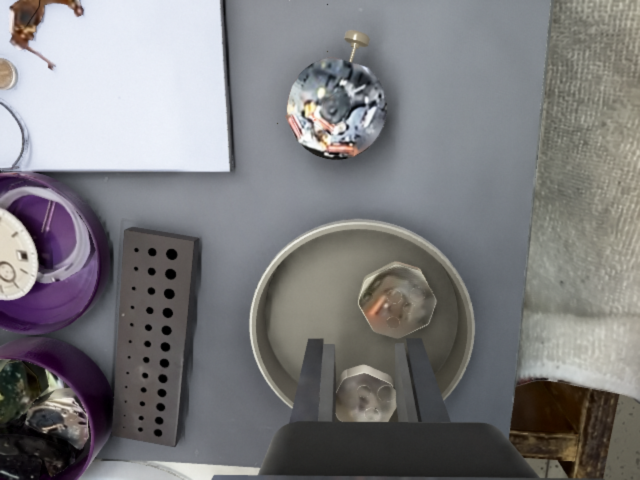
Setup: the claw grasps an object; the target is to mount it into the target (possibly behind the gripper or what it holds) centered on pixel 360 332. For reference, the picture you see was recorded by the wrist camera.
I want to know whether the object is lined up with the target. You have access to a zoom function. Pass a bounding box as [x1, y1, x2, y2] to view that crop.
[170, 90, 560, 480]
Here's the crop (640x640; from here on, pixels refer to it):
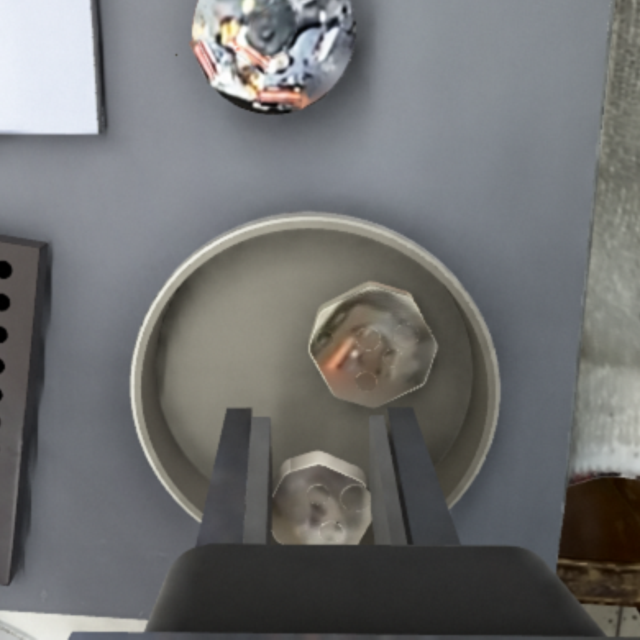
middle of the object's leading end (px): (318, 498)
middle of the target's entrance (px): (312, 397)
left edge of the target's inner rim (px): (140, 398)
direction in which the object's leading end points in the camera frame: [0.05, -0.28, 0.96]
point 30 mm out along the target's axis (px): (313, 474)
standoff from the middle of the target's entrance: 18.3 mm
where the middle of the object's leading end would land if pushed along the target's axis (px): (317, 449)
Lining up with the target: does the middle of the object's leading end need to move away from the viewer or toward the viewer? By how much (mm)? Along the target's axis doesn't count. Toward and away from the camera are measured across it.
10.4 mm toward
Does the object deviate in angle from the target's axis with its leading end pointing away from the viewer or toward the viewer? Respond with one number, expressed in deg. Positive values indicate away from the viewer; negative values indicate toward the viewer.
-4
